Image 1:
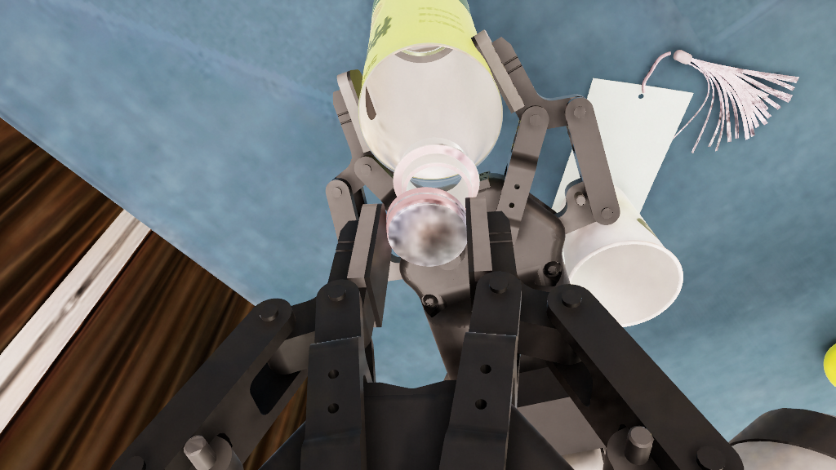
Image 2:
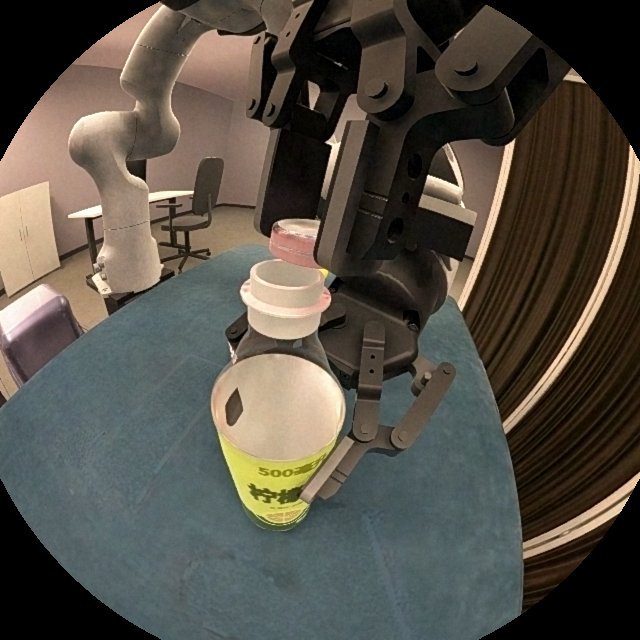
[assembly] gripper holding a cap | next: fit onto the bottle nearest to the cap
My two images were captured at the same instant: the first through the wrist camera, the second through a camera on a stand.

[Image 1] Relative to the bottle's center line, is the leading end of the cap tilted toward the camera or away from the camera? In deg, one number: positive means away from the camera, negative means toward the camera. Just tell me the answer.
0
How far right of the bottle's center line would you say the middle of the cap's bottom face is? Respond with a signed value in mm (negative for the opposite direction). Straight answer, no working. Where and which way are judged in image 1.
-3.1
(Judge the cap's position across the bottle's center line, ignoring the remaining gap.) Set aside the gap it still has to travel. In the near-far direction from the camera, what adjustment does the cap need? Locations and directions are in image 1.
Move it nearer the camera.
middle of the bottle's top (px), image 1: (437, 194)
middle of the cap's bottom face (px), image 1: (427, 221)
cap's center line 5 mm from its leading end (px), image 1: (426, 230)
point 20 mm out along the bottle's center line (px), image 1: (436, 226)
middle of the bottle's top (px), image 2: (287, 271)
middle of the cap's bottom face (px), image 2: (313, 252)
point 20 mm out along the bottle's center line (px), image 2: (294, 211)
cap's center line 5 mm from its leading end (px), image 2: (315, 237)
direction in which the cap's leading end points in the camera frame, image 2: [-0.16, 0.82, 0.54]
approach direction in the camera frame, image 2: [-0.15, 0.83, 0.54]
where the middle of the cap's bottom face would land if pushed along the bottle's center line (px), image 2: (310, 273)
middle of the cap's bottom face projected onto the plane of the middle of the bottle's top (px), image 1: (427, 210)
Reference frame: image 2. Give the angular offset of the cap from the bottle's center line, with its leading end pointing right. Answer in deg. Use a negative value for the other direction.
-1
